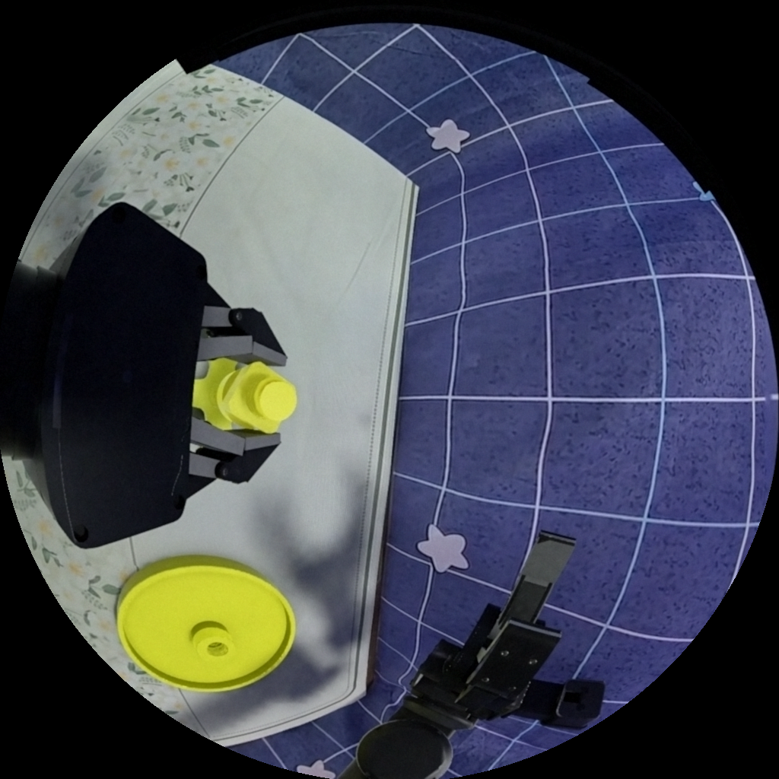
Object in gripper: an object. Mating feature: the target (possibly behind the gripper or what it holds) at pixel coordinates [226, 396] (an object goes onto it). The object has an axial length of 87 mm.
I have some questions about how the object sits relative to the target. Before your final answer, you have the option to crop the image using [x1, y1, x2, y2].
[190, 320, 300, 430]
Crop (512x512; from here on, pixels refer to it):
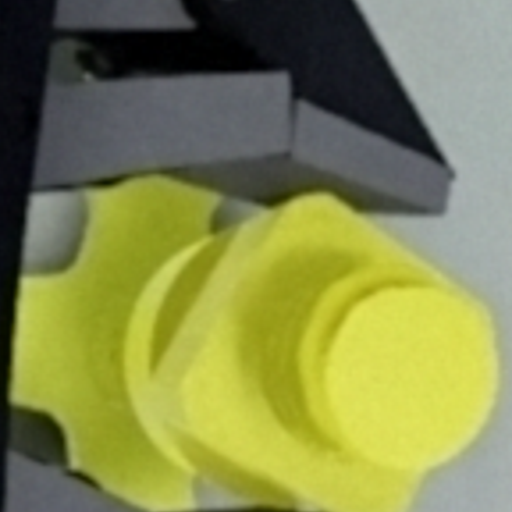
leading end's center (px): [243, 359]
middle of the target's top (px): [168, 354]
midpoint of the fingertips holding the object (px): [348, 365]
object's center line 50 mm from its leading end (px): [316, 362]
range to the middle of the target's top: 21.9 cm
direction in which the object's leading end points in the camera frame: [-0.68, 0.02, 0.74]
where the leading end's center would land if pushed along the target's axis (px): [239, 359]
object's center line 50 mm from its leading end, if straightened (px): [338, 362]

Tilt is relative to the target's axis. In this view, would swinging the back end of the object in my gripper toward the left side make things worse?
Yes

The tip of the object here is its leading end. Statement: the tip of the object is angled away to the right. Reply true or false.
true

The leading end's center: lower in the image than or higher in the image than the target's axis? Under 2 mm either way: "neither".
neither
